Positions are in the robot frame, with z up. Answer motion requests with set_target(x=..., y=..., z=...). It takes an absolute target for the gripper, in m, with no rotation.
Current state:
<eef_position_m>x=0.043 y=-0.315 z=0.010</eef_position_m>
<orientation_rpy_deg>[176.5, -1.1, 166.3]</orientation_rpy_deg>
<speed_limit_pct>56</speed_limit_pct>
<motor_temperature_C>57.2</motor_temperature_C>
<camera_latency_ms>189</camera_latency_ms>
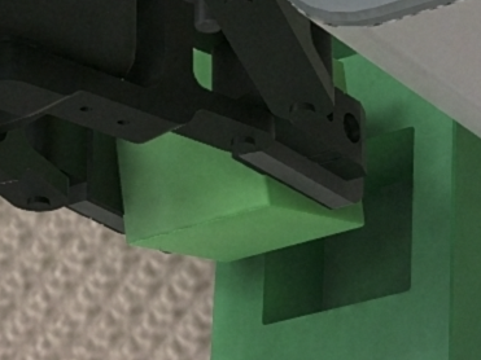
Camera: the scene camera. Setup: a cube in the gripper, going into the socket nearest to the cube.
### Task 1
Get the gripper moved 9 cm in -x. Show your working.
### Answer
Now at x=0.043 y=-0.315 z=0.010
Move by x=-0.090 y=0.000 z=0.000
x: 0.043 - 0.090 = -0.047
y: -0.315 + 0.000 = -0.315
z: 0.010 + 0.000 = 0.010
=> set_target(x=-0.047, y=-0.315, z=0.010)

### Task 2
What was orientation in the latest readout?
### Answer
[176.5, -1.1, 166.3]
